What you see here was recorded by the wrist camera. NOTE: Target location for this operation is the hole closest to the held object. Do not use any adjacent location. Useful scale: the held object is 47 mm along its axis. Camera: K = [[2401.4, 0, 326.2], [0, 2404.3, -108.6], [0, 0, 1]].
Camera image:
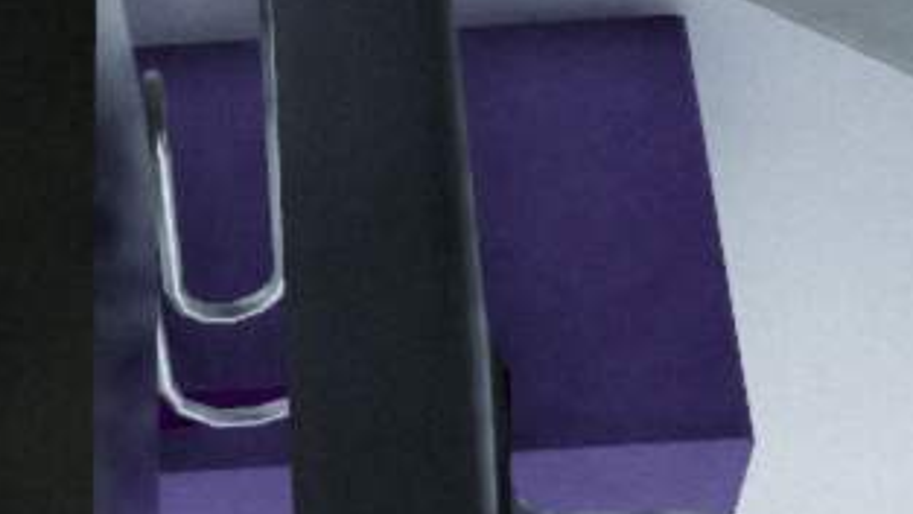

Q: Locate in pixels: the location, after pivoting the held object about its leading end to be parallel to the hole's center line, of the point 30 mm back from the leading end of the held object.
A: (218, 138)

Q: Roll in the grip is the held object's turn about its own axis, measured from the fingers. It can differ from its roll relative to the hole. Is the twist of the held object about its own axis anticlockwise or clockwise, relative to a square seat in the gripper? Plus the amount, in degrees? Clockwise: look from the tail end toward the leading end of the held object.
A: anticlockwise, 8°

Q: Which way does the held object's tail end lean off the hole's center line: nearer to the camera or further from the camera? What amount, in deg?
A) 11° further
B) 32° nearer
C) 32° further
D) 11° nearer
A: A

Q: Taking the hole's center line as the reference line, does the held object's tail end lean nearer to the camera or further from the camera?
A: further

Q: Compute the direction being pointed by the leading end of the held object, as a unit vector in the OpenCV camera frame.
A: [0.04, 0.73, 0.68]

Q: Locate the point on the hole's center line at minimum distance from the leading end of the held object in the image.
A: (213, 400)

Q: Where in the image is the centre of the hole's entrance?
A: (214, 408)

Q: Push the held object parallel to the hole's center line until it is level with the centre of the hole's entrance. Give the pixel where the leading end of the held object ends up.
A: (257, 429)

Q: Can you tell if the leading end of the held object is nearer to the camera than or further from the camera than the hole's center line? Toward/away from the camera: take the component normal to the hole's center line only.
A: nearer

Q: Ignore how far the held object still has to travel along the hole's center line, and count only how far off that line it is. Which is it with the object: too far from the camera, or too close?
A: Too close to the camera, 2 mm.

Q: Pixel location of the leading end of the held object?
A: (256, 422)
